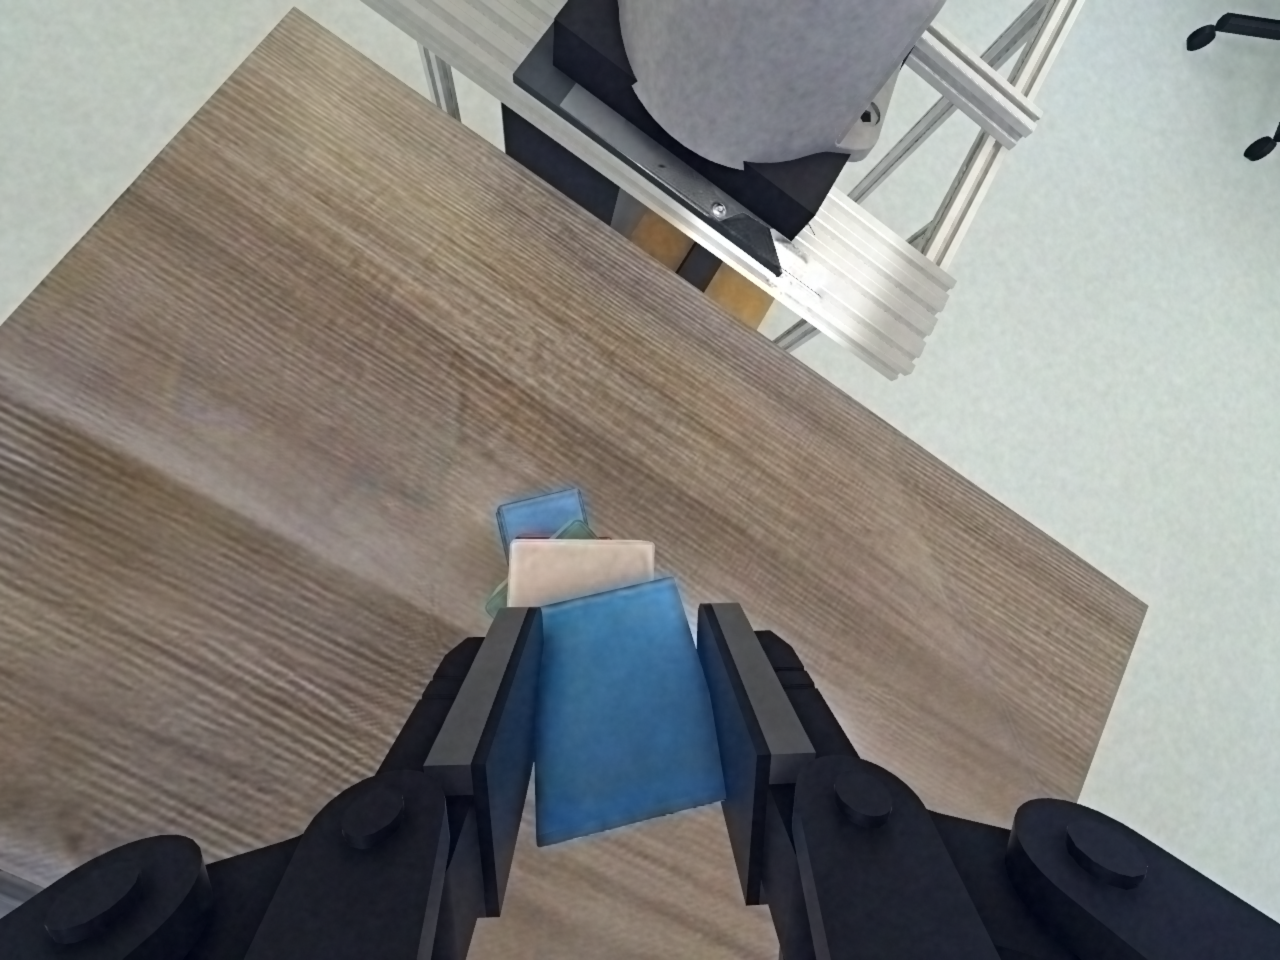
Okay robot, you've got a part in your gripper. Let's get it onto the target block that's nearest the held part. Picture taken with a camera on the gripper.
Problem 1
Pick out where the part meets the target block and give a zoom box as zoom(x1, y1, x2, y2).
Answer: zoom(370, 490, 770, 890)
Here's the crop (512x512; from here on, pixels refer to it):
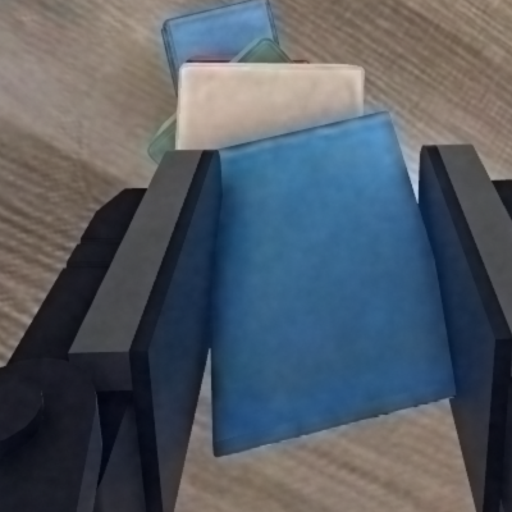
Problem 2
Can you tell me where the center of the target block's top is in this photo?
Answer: (271, 155)
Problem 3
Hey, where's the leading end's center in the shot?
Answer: (318, 219)
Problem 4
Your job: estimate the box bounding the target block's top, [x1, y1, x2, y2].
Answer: [170, 64, 365, 252]
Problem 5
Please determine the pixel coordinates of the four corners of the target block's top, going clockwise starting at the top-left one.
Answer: (177, 64), (365, 66), (362, 243), (170, 252)
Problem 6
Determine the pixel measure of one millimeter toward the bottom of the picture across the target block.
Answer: 6.3
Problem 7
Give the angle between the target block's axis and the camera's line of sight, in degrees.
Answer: 12
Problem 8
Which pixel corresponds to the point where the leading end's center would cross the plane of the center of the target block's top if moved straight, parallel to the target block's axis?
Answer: (314, 211)
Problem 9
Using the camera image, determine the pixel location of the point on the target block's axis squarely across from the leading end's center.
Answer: (274, 160)
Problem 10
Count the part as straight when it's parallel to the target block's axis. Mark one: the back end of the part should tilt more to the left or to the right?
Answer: right
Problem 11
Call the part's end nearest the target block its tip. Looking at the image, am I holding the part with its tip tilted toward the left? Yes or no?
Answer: No
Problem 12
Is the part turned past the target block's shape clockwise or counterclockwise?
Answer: counterclockwise
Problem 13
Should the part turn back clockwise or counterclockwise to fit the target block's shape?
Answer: clockwise
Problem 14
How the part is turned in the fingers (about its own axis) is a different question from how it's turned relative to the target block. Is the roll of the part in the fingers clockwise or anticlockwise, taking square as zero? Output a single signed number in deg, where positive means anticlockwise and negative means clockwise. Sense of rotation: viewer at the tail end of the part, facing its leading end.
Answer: 12
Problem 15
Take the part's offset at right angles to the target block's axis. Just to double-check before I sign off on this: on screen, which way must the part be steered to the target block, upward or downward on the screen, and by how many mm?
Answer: Upward, 9.3 mm
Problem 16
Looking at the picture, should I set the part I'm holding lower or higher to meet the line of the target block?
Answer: higher
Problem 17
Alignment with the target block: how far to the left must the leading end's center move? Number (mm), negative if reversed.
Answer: 7.0
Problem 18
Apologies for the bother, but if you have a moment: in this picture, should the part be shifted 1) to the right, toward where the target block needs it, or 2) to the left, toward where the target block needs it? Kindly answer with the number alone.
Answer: 2
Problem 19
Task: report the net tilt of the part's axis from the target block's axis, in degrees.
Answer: 9
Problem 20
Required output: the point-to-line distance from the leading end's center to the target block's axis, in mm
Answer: 11.6
